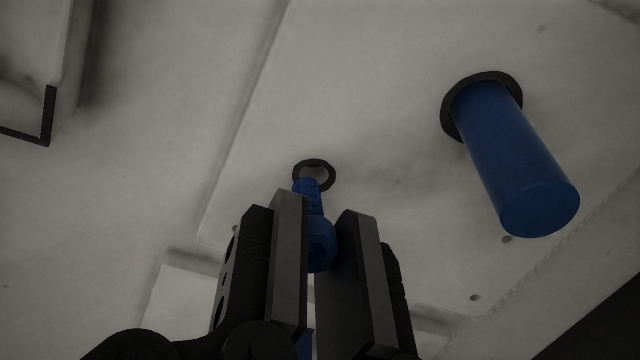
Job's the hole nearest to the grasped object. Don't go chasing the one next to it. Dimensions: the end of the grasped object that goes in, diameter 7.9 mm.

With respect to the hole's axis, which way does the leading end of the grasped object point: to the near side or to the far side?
far side
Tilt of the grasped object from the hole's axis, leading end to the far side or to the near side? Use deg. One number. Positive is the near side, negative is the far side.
-5.5
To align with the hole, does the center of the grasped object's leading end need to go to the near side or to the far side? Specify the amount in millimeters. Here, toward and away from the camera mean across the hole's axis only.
0.0 mm
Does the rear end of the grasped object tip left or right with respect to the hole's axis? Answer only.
right
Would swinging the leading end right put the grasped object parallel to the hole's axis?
yes
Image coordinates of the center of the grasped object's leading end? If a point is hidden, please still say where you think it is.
(305, 188)
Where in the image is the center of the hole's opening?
(313, 176)
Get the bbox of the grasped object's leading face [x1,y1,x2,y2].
[291, 176, 319, 200]
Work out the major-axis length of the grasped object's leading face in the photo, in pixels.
28
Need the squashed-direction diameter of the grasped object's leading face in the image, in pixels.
23
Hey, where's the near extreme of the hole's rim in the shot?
(313, 163)
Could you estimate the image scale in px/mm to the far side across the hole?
2.7
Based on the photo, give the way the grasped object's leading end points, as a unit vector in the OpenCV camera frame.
[-0.08, -0.54, 0.84]
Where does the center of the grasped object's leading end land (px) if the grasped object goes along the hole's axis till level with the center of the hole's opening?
(305, 176)
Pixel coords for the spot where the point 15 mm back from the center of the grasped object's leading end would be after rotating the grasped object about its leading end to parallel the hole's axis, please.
(305, 225)
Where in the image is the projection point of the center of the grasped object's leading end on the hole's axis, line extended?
(314, 188)
